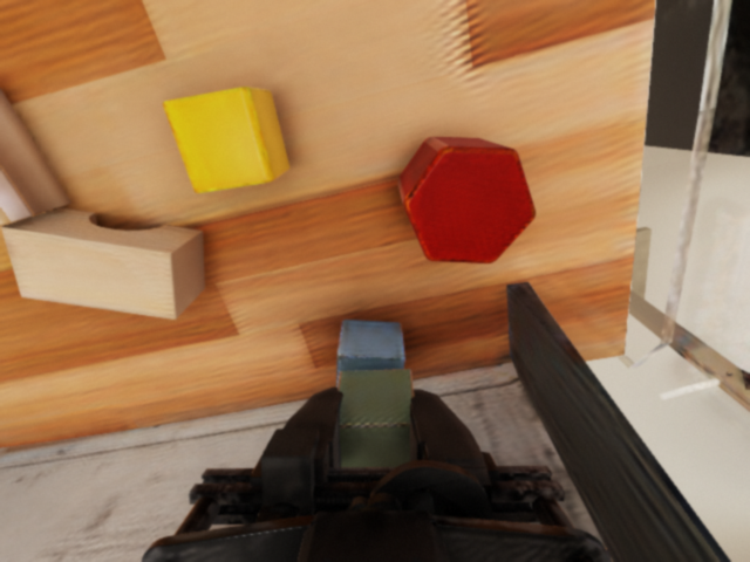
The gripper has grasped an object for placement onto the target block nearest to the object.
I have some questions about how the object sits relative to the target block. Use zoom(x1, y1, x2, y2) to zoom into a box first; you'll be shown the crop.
zoom(310, 330, 480, 500)
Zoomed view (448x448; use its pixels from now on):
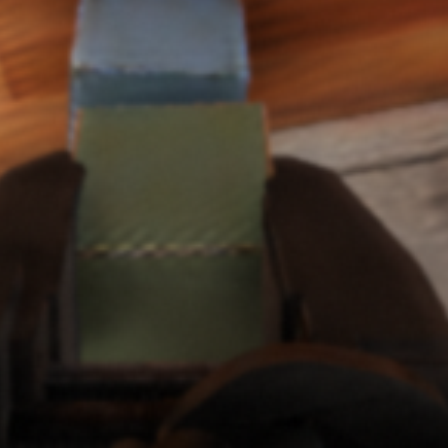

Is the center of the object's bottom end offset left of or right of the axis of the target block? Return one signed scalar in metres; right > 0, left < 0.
0.0035

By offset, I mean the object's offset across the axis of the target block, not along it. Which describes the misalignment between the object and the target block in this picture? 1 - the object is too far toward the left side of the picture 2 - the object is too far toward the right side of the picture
2

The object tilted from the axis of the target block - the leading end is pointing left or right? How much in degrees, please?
0 degrees

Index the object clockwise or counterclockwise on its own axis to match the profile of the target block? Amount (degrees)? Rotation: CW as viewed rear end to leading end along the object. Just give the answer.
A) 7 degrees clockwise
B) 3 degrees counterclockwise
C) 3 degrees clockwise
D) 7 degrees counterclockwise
A

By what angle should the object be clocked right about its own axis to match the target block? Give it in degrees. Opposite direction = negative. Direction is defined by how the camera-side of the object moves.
7

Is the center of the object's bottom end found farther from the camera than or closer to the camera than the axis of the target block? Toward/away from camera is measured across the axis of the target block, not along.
farther

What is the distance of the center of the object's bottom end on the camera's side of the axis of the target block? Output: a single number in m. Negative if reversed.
-0.0021

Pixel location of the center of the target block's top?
x=154, y=141

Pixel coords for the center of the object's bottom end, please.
x=175, y=173

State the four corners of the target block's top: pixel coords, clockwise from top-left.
x=68, y=65, x=250, y=75, x=234, y=210, x=65, y=201

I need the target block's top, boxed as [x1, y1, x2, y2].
[65, 65, 250, 210]

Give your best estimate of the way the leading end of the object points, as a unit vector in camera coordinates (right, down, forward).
[0.02, -0.43, 0.90]

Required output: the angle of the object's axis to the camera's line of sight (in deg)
43

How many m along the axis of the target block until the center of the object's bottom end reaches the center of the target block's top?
0.0053 m

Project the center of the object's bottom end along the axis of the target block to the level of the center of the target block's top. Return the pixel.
x=175, y=150

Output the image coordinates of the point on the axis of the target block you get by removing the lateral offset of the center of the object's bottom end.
x=154, y=163

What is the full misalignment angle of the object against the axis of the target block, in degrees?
1

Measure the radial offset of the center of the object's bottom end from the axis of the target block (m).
0.0041
